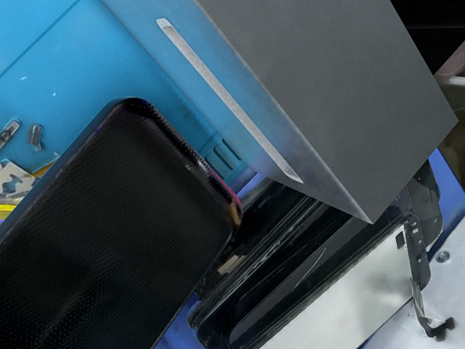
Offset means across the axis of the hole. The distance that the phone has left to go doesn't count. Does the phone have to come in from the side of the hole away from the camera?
Yes

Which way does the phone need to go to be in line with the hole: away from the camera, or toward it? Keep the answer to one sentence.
It needs to go toward the camera.

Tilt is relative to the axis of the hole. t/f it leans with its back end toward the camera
true

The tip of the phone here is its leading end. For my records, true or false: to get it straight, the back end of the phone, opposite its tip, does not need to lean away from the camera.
False

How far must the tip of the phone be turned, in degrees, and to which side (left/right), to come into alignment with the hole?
5 degrees, right

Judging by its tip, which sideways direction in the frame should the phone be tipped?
Right

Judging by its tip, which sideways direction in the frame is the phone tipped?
Left
